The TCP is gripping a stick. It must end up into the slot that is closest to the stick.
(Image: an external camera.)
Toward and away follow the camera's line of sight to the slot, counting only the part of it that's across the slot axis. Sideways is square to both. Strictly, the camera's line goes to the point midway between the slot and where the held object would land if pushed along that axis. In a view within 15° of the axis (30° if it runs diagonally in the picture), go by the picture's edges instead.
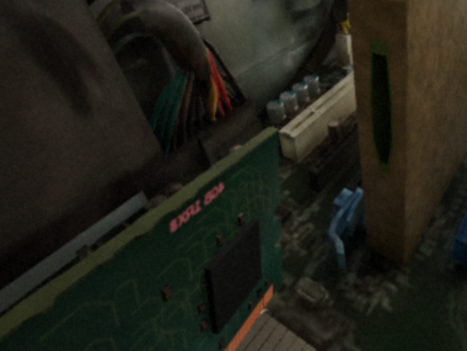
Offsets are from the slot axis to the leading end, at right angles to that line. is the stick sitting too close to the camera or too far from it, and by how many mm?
too close to the camera, 2.1 mm

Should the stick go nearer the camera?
No

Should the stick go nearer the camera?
No

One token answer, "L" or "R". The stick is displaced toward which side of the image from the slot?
L

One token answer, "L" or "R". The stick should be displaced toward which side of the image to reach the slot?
R

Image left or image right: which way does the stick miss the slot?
Image left

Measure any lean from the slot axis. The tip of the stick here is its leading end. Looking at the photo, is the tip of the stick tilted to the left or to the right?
To the left.

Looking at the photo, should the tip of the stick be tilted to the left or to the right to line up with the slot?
To the right.

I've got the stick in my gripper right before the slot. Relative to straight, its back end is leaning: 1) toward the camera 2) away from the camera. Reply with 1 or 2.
1
